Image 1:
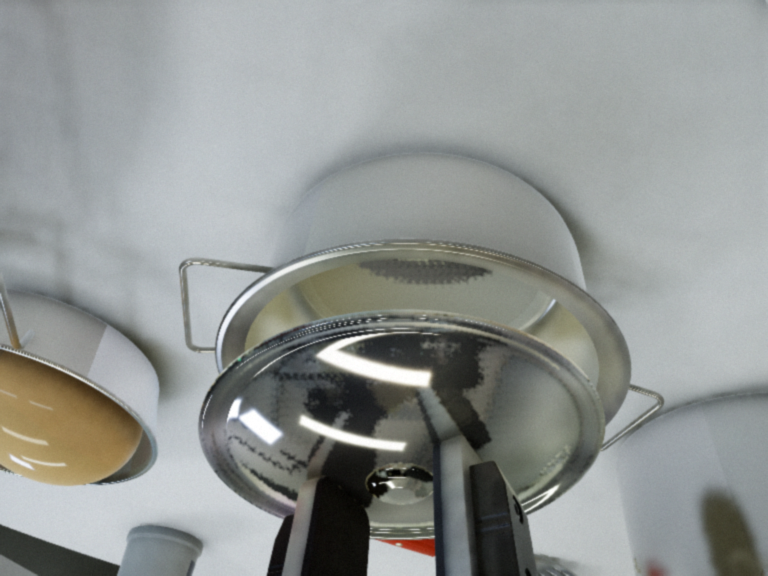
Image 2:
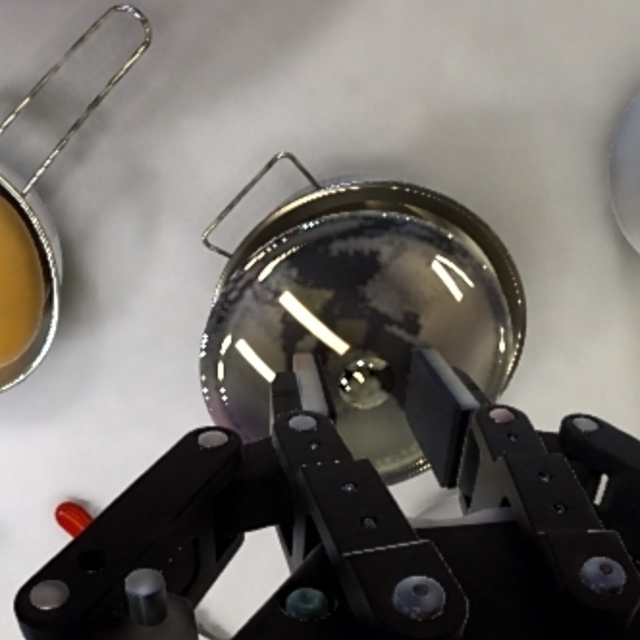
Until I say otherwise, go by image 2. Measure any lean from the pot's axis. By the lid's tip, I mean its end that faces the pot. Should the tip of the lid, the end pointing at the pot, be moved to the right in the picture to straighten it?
Yes
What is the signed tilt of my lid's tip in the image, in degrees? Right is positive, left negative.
-6°
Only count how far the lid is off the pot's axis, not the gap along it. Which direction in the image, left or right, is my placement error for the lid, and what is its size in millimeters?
Left, 4.4 mm
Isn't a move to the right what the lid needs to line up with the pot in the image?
Yes
